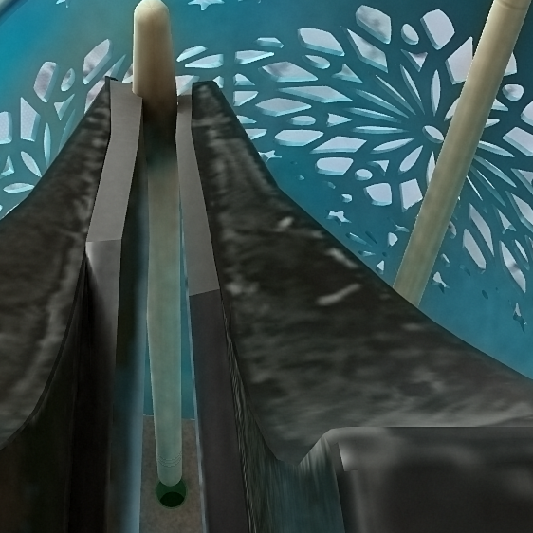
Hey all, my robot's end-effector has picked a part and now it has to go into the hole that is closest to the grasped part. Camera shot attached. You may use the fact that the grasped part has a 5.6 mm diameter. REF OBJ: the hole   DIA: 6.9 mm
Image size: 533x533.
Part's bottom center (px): (169, 474)
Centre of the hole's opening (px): (171, 491)
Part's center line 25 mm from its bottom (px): (168, 445)
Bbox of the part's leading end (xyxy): [158, 462, 181, 487]
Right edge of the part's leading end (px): (181, 474)
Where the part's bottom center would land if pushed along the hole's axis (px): (170, 475)

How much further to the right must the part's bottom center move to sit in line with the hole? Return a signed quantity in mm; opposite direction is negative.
+0.2

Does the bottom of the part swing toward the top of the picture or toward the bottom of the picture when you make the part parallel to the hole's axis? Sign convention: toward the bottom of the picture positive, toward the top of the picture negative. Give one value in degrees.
0

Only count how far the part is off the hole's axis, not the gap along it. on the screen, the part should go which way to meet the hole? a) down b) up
a

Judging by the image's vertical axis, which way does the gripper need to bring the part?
Down
